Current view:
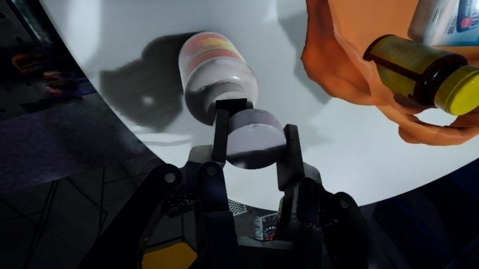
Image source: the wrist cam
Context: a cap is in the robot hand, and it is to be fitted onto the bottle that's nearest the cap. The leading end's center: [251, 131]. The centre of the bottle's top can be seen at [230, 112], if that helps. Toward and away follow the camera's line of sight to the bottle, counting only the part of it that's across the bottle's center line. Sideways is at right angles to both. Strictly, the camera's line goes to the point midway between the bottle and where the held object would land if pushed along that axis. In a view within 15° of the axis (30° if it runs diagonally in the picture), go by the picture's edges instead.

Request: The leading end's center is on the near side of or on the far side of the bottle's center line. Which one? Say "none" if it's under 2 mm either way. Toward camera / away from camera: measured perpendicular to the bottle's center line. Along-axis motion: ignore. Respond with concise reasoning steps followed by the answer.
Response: Leading end at [251, 131], bottle at [230, 112]
Gap along the axis ≈ 14.2 mm
Pushed straight on, it lands at [245, 119]
Its miss has a component of 12.1 px to the far side
Scale that way ≈ 1.16 px/mm
Offset = 12.1 / 1.16 = 10.4 mm
=> far side
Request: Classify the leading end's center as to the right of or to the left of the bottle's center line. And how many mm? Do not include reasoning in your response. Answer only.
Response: right, 7.4 mm
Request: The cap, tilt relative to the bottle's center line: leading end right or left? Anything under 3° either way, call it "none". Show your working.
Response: Leading end at [251, 131]
10 mm back along its center line: [253, 141]
If it were straight, that would be at [256, 140]
The difference has a component of 3.5 px left
At about 1.6 px/mm, that's 3.5 / 1.6 = 2.2 mm
Its back end leans asin(2.2 / 10) = 13° that way, so its leading end points right
=> right
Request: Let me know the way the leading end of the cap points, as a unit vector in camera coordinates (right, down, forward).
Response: [-0.05, -0.67, 0.74]
